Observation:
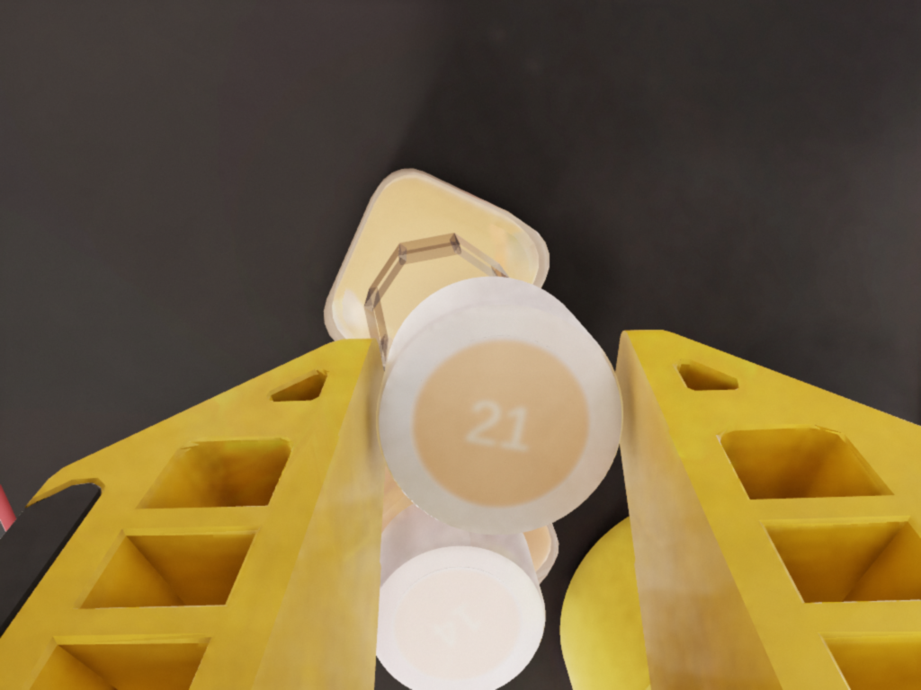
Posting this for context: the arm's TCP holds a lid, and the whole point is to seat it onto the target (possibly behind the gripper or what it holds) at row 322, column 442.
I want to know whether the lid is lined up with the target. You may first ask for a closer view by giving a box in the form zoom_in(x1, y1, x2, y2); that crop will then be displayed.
zoom_in(260, 180, 710, 630)
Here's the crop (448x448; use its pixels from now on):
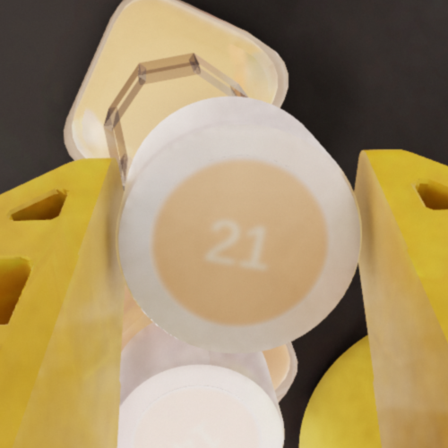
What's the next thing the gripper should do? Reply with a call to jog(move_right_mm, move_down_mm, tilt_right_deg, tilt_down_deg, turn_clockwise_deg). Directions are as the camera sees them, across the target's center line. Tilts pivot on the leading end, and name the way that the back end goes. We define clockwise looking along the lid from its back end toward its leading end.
jog(-6.0, -5.9, 2, 1, 0)
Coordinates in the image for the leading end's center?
(229, 198)
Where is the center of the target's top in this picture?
(182, 142)
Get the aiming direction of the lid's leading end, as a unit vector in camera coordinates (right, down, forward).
[-0.03, -0.23, 0.97]
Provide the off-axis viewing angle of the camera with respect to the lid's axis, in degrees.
16
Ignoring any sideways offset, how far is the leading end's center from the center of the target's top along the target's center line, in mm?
Unclear from nearly end-on: about 0 to 13 mm. A look from the side would help.
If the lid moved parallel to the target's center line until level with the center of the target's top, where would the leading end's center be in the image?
(223, 180)
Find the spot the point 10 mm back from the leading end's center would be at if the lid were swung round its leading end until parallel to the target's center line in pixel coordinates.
(237, 221)
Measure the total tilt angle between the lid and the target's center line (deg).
2
